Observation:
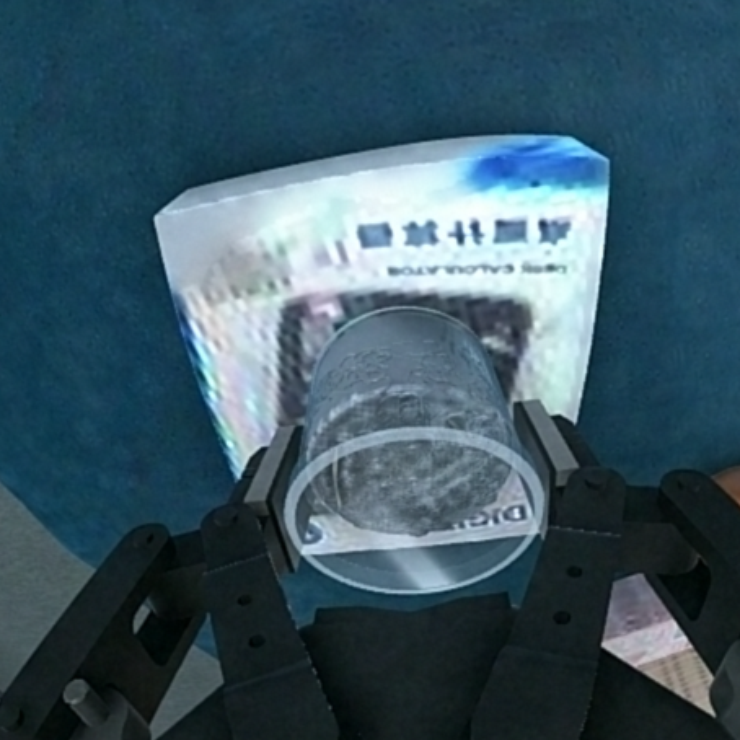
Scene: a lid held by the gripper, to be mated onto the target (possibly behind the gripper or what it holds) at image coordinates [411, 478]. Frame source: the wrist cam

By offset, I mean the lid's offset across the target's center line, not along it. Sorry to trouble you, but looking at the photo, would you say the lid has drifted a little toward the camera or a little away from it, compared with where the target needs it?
toward
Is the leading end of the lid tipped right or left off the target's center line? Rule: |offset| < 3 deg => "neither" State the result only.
neither
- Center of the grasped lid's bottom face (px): [414, 504]
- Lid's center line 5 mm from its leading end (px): [415, 521]
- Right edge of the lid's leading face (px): [537, 493]
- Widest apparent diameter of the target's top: 226 px
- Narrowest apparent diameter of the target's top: 160 px
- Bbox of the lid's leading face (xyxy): [288, 406, 538, 573]
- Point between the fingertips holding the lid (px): [411, 447]
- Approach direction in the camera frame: [-0.05, -0.58, 0.81]
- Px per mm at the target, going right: 3.9
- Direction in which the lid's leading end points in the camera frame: [-0.03, -0.59, 0.80]
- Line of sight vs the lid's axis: 49 deg
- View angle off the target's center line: 45 deg
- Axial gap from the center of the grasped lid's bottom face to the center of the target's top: 11.4 mm
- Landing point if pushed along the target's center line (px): [411, 471]
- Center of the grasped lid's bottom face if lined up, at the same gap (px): [414, 511]
